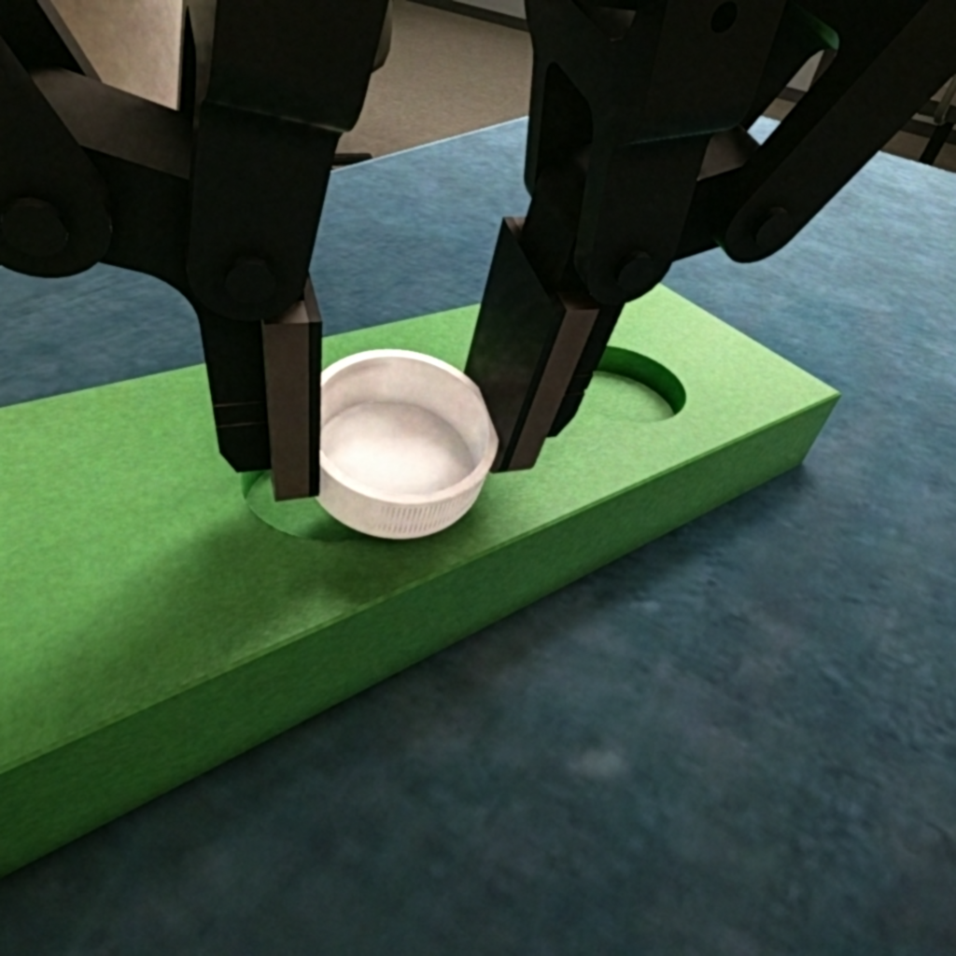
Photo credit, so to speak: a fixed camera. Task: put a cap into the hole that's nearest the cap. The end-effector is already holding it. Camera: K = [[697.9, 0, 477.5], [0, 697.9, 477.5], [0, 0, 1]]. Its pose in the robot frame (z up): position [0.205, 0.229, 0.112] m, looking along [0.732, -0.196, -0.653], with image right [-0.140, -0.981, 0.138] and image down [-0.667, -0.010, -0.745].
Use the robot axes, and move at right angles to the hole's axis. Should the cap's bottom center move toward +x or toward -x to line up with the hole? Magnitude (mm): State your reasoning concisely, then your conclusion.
Move to the right ≈ -10.6 mm, along [-0.05, -1.00, 0.00]
Move further from the camera ≈ 4.3 mm, along [1.00, -0.05, 0.00]
x: -10.6 × -0.05 + 4.3 × 1.0 = 4.8 mm
Answer: +x, 4.8 mm

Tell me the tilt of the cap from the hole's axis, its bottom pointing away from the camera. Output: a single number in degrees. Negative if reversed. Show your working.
If it were straight, the cap would be seen about 49° from end-on
It's seen about 36° from end-on
Its top leans 49 - 36 = 13° nearer to the camera, so its bottom points further from the camera
Answer: 13

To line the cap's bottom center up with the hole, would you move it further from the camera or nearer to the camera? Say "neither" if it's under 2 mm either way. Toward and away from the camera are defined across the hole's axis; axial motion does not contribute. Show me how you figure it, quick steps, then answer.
Bottom at [393, 467], hole at [334, 475]
Gap along the axis ≈ 6.2 mm
Pushed straight in, it lands at [391, 493]
Its miss has a component of 15.6 px nearer to the camera
Scale that way ≈ 3.63 px/mm
Offset = 15.6 / 3.63 = 4.3 mm
Answer: Further

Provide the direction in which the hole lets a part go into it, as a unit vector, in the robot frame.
[0.00, 0.00, -1.00]

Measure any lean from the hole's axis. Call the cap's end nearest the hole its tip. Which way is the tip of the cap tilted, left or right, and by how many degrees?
Left, 3 degrees

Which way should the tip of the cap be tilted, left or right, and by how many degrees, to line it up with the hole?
Right, 3 degrees

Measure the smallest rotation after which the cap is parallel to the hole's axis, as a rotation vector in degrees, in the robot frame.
[-3, 13, 0]

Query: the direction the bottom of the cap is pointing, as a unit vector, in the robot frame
[0.23, 0.05, -0.97]
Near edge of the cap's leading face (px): [391, 542]
